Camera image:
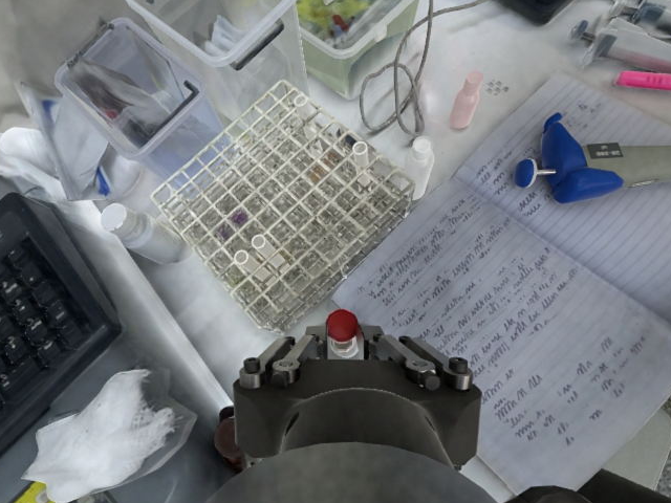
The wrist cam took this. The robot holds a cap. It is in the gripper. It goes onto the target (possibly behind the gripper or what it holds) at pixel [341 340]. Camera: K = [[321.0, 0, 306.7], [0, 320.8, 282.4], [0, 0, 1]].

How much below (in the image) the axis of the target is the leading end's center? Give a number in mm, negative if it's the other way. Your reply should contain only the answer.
-7
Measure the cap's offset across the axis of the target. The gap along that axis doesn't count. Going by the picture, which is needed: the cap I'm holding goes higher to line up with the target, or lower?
lower
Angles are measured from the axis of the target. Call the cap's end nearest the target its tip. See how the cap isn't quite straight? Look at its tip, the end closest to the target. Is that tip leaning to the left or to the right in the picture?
Left
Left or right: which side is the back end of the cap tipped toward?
Right
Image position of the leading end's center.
(341, 327)
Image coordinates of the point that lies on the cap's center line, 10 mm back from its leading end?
(341, 325)
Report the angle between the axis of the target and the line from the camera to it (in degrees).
6.7 degrees
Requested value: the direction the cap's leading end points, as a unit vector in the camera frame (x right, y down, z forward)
[0.08, 0.26, 0.96]
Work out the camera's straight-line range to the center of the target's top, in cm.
25.4 cm
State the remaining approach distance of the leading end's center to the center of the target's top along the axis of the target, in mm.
Unclear from nearly end-on: about 13 to 39 mm. A look from the side would help.
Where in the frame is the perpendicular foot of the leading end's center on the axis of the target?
(339, 337)
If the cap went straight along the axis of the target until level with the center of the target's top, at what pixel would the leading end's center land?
(343, 330)
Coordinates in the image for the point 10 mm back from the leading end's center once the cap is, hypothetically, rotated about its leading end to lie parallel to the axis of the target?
(340, 325)
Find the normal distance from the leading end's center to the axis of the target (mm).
8 mm
